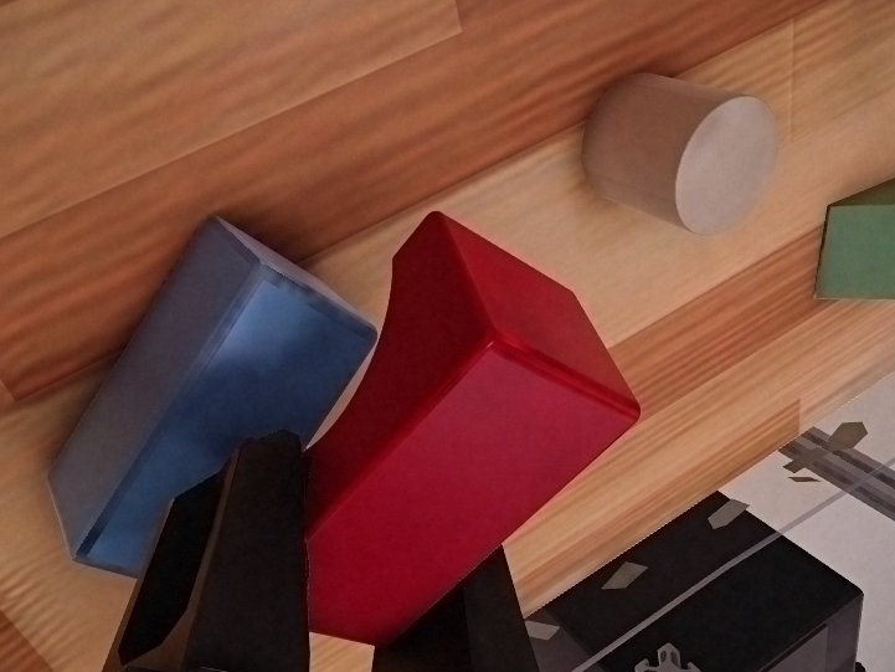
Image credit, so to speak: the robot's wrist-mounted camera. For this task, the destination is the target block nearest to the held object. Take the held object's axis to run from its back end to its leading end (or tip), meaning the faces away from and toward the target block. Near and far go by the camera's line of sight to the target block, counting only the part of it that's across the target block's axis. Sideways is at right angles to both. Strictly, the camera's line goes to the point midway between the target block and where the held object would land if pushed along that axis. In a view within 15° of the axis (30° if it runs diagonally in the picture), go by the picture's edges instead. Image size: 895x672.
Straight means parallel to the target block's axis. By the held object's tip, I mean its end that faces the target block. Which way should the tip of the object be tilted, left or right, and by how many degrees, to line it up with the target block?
Left, 20 degrees
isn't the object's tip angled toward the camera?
yes
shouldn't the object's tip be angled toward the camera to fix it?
no
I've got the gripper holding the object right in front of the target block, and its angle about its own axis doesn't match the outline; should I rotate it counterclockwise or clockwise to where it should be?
Rotate it 7° clockwise.
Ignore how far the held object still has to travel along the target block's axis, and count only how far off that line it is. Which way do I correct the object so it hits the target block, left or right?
left
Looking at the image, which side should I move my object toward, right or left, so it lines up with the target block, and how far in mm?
Left, 26 mm
